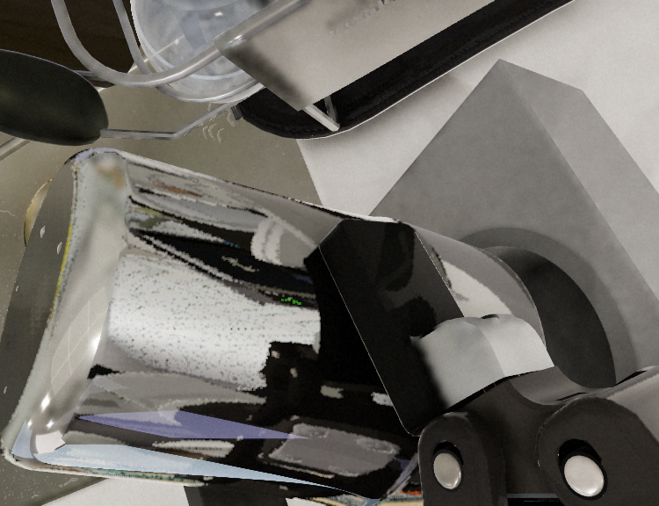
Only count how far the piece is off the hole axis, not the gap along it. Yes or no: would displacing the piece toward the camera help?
Yes
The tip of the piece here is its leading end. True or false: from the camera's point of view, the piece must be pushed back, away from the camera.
False
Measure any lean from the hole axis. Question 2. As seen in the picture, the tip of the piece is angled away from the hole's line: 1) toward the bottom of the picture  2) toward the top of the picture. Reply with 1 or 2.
1
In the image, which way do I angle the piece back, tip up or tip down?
Tip up
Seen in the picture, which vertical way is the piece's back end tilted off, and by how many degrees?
Up, 9°
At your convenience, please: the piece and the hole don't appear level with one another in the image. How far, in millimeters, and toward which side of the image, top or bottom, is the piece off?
Toward the top, 1.8 mm
